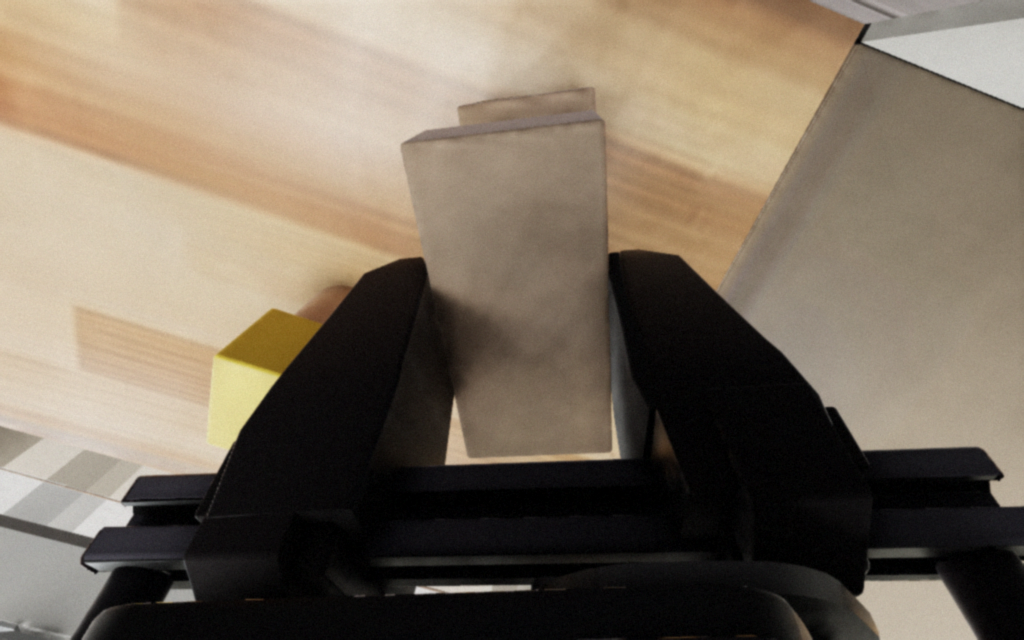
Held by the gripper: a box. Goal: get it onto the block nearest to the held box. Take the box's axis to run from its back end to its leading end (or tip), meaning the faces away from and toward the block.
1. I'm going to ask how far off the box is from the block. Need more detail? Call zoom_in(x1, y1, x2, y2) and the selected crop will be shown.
zoom_in(190, 0, 680, 490)
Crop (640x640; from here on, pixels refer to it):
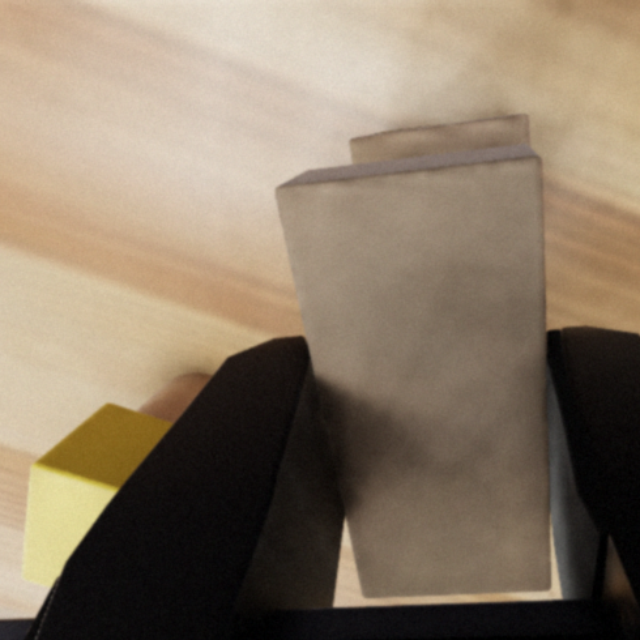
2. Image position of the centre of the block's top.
[447, 222]
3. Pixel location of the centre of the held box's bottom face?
[438, 373]
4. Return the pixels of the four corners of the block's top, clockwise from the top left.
[345, 137], [531, 111], [539, 299], [375, 317]
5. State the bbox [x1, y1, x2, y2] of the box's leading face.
[303, 142, 541, 537]
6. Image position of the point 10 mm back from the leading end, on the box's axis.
[435, 404]
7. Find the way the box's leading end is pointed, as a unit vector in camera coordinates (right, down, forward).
[0.07, -0.48, 0.88]
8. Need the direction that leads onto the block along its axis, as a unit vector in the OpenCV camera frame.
[0.04, -0.44, 0.90]
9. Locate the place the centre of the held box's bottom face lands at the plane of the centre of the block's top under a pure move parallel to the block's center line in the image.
[440, 324]
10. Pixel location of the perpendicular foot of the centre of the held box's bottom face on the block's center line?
[447, 249]
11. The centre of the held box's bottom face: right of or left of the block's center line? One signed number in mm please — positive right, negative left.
-0.9
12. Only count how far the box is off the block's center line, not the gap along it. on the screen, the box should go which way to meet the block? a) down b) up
b
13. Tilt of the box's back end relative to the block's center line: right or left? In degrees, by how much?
1 deg left
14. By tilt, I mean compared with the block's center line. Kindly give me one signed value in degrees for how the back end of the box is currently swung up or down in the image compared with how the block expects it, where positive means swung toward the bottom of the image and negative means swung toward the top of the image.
+3°
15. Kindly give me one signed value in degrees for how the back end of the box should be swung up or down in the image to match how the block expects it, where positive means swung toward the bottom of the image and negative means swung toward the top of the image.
-3°
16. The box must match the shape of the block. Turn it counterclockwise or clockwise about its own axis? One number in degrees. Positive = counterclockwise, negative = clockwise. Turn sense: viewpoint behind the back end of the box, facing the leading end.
1
